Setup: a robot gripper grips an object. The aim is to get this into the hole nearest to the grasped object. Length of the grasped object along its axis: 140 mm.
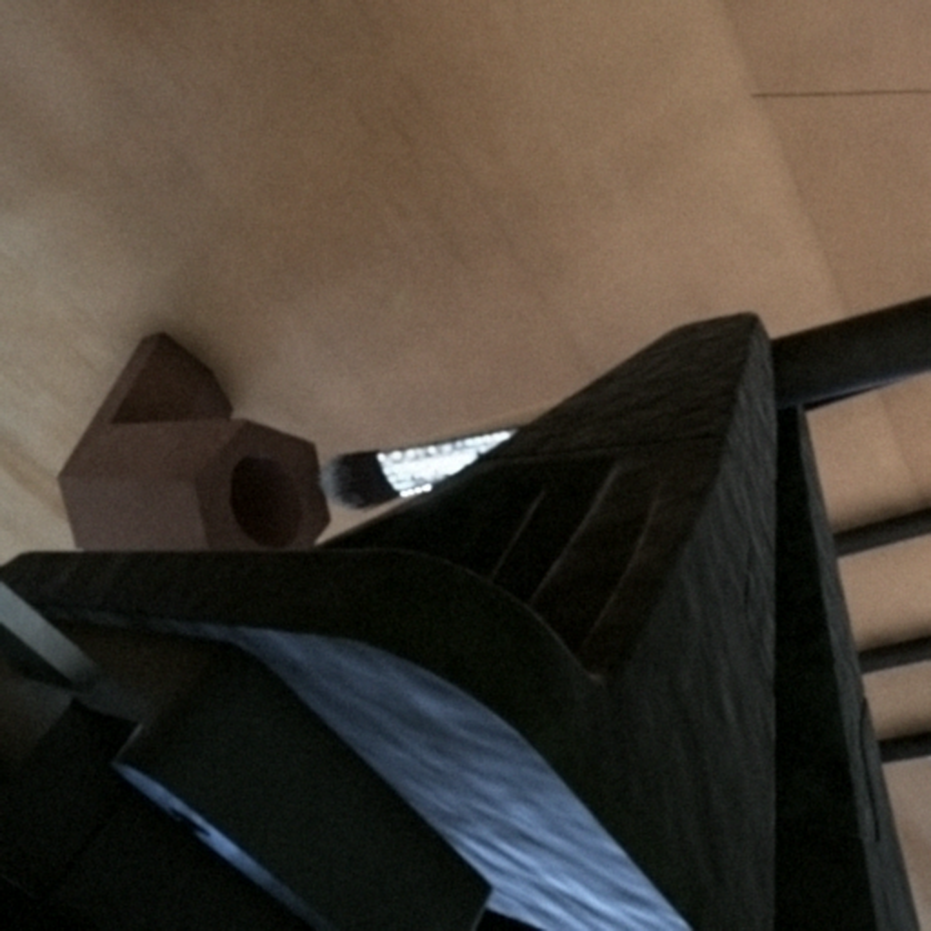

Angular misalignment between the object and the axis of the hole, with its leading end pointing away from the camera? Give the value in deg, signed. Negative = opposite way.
-5
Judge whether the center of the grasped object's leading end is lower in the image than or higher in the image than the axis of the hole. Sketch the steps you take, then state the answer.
Leading end at (326, 491), hole at (266, 503)
Gap along the axis ≈ 3.8 mm
Pushed straight in, it lands at (311, 490)
Its miss has a component of 14.7 px up in the image
Scale that way ≈ 6.32 px/mm
Offset = 14.7 / 6.32 = 2.3 mm
So: higher
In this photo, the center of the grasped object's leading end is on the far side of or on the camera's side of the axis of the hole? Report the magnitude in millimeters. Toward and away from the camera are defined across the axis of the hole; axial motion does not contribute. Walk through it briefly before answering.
Leading end at (326, 491), hole at (266, 503)
Gap along the axis ≈ 3.8 mm
Pushed straight in, it lands at (311, 490)
Its miss has a component of 43.7 px away from the camera
Scale that way ≈ 5.17 px/mm
Offset = 43.7 / 5.17 = 8.5 mm
So: 8.5 mm to the far side
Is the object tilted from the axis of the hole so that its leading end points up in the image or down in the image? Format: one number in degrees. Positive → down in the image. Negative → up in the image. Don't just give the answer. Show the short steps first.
Leading end at (326, 491)
50 mm back along its center line: (598, 420)
If it were straight, that would be at (584, 501)
The difference has a component of 84.1 px up in the image
At about 8.02 px/mm, that's 84.1 / 8.02 = 10.5 mm
Its back end leans asin(10.5 / 50) = 12° that way, so its leading end points down in the image
So: +12
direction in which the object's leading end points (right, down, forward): [-0.78, 0.20, 0.60]
